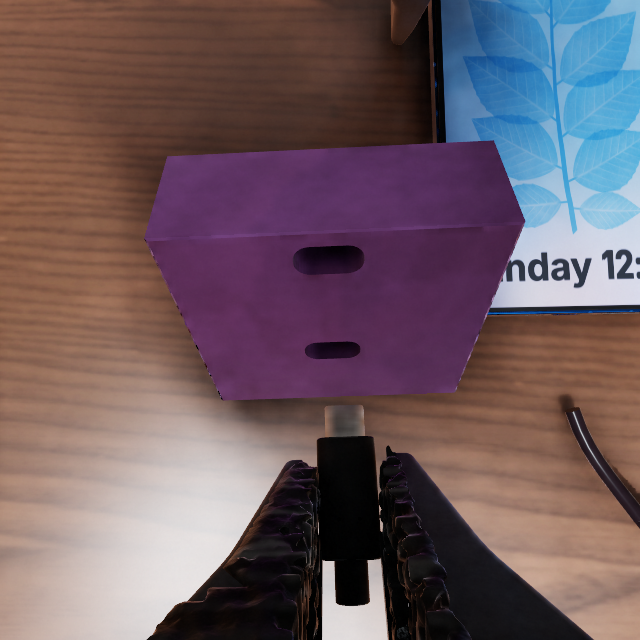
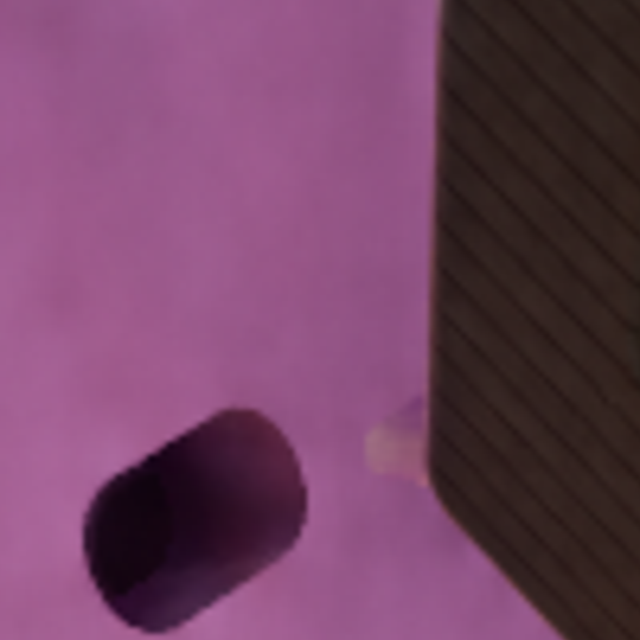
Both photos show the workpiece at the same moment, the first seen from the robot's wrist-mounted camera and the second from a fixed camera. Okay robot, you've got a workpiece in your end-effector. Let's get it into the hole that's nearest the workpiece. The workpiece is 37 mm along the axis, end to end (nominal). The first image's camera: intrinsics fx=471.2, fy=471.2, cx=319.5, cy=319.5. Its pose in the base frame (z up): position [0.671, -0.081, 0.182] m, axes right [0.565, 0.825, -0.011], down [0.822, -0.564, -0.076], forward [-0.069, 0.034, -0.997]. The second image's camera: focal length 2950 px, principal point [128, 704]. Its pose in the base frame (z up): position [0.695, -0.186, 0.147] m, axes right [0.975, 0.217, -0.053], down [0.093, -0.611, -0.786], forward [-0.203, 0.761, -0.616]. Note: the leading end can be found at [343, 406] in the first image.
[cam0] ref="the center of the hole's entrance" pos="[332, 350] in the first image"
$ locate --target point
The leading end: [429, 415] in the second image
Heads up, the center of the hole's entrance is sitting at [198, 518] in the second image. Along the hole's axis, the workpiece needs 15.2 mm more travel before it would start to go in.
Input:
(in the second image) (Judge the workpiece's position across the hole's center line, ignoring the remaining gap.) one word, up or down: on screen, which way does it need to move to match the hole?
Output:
down
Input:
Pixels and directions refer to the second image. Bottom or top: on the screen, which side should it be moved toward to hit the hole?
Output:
bottom
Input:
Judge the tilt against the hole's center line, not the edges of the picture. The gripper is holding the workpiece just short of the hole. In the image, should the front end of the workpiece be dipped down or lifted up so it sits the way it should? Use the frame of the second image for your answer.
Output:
down
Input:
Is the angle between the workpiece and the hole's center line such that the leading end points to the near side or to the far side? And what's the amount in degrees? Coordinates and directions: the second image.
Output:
5° to the near side
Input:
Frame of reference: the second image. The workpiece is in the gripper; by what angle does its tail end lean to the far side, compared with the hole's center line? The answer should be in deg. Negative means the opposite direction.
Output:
5
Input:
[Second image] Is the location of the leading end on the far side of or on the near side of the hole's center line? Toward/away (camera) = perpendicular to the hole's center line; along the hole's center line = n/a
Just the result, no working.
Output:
far side
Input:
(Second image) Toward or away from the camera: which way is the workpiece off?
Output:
Away from the camera
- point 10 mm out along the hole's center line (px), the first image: [334, 388]
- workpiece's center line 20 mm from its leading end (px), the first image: [348, 507]
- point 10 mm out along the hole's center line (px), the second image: [337, 493]
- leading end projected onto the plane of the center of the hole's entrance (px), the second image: [210, 461]
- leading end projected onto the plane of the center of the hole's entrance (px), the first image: [340, 345]
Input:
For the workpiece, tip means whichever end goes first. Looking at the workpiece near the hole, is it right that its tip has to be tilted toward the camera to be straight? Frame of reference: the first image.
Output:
No
